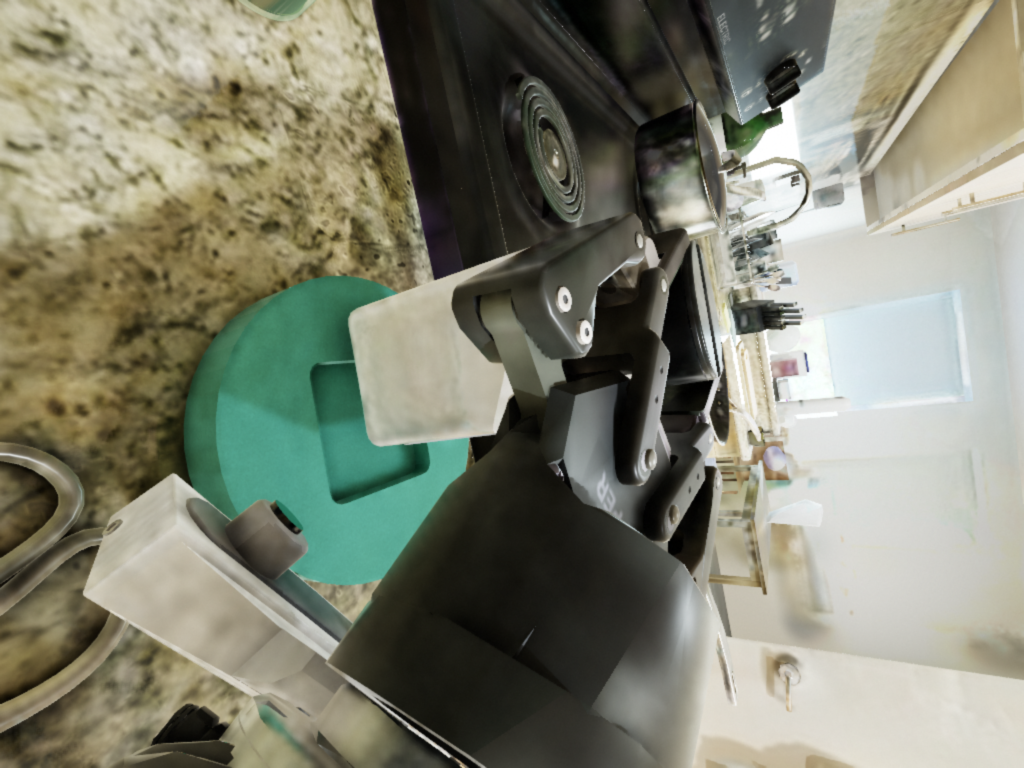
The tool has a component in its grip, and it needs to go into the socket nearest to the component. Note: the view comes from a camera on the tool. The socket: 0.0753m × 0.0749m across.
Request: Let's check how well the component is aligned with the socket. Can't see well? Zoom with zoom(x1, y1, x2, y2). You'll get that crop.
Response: zoom(200, 60, 810, 670)
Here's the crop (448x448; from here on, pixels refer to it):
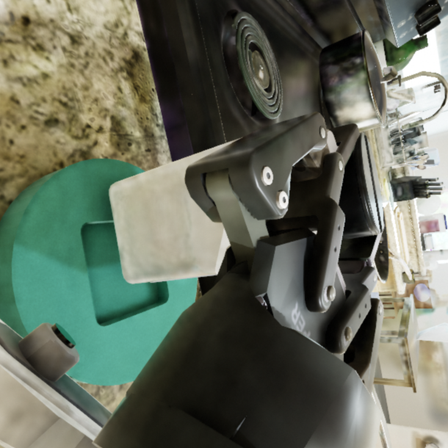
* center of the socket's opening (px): x=130, y=266
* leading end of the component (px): x=150, y=231
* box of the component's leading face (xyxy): [105, 184, 186, 284]
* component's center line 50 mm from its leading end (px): x=200, y=220
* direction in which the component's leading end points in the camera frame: [-0.84, 0.15, 0.52]
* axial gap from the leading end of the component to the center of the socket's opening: 12.6 mm
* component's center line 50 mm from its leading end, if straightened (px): x=200, y=221
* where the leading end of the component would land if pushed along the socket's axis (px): x=139, y=233

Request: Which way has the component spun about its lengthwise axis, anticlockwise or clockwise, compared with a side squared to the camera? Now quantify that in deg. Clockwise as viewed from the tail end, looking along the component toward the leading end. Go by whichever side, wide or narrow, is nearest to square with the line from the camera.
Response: clockwise, 5 deg

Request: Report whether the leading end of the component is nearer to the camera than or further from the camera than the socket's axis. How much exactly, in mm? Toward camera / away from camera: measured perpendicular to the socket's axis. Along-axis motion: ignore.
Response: further, 15.3 mm

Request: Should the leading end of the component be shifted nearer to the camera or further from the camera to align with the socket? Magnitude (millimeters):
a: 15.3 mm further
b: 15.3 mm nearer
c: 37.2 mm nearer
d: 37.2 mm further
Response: b

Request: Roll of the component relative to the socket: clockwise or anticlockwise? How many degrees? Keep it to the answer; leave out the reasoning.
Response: clockwise, 1 deg

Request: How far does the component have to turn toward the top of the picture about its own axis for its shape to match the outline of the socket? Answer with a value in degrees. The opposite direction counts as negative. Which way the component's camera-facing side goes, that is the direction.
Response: -1

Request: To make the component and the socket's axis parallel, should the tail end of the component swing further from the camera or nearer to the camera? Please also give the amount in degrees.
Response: nearer, 1 deg

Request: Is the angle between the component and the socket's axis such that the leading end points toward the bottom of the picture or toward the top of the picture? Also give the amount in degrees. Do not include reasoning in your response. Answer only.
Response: down, 1 deg
